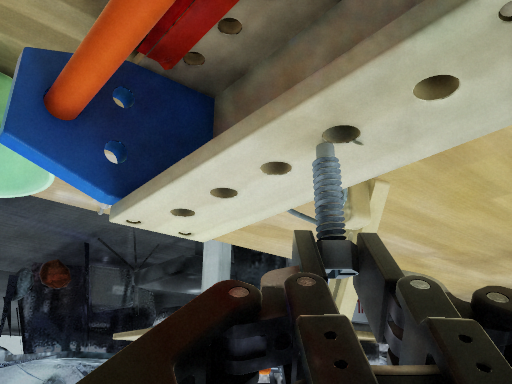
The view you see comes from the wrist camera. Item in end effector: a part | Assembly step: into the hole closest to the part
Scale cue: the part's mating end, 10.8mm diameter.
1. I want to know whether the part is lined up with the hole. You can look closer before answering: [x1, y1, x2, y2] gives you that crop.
[260, 90, 400, 230]
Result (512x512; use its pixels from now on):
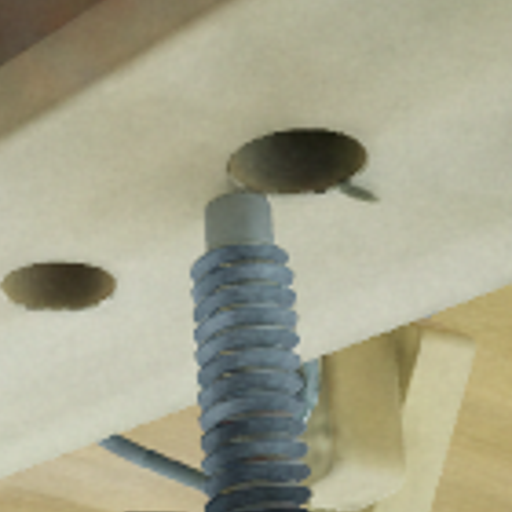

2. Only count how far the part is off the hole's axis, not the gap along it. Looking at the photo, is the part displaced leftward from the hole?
Yes

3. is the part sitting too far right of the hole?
no

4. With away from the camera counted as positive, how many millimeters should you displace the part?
-3 mm
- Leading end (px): (237, 205)
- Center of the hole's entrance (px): (297, 164)
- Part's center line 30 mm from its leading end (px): (255, 466)
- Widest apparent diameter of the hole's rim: 137 px
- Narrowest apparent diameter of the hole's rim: 65 px
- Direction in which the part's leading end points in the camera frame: [-0.01, -0.93, 0.37]
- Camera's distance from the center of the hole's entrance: 18.6 cm
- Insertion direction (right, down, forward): [0.01, -0.92, 0.38]
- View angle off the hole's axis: 61°
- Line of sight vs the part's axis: 63°

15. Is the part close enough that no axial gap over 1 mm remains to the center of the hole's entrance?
No
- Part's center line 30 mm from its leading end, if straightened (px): (250, 465)
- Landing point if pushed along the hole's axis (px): (236, 181)
